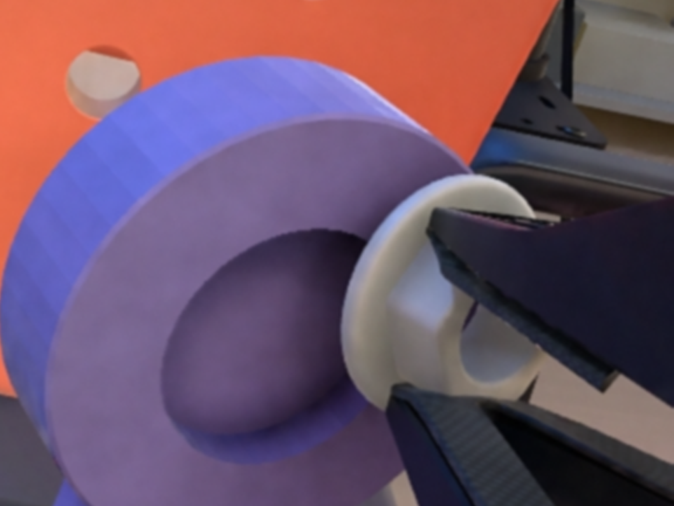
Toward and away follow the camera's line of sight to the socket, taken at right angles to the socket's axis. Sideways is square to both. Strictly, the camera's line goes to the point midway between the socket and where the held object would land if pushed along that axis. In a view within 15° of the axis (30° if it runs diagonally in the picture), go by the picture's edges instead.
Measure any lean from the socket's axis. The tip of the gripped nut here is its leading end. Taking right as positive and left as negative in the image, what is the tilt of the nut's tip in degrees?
-12°

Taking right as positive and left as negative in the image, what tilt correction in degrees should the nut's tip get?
12°

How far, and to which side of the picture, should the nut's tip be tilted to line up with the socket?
12° to the right

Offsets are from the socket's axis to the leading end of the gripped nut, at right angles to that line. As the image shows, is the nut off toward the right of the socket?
Yes

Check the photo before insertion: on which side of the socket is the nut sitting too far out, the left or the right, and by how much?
The right, 19 mm

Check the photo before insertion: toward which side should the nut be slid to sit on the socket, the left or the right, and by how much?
The left, 19 mm
